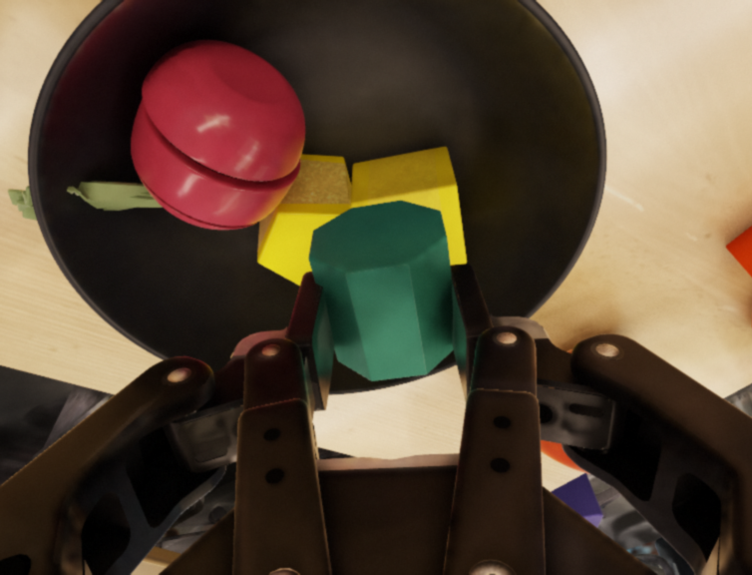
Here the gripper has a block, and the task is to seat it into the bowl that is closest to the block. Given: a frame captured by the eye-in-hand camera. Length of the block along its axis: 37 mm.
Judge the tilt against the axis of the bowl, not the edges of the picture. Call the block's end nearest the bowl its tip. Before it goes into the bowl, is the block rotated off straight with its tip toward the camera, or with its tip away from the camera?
It's rotated with its tip away from the camera.
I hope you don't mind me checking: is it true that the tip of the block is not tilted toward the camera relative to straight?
Yes
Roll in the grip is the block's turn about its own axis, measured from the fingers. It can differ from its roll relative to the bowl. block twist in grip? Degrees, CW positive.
-5°
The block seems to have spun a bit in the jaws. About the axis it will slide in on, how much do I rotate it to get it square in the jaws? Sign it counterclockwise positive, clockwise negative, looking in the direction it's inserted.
-5°
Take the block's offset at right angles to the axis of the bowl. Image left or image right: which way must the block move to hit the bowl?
Image left
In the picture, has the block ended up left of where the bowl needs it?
No
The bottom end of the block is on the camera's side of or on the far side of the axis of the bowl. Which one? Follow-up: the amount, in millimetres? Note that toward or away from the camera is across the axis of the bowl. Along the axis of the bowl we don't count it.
5 mm to the far side
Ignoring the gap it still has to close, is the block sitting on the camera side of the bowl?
No
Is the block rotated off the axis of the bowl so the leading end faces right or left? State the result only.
right
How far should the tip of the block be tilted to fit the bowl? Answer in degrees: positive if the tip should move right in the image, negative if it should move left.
-5°
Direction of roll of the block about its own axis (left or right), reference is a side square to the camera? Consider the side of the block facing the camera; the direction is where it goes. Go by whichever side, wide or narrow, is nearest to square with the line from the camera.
left
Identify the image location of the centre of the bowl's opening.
[336, 238]
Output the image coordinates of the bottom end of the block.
[386, 256]
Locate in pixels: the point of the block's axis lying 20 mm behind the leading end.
[387, 291]
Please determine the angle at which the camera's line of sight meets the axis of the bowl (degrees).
40
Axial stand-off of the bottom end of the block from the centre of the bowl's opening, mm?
5 mm
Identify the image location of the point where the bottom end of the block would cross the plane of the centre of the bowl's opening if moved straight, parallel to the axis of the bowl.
[384, 245]
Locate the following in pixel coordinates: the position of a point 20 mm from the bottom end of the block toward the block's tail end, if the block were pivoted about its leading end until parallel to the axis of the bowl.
[394, 301]
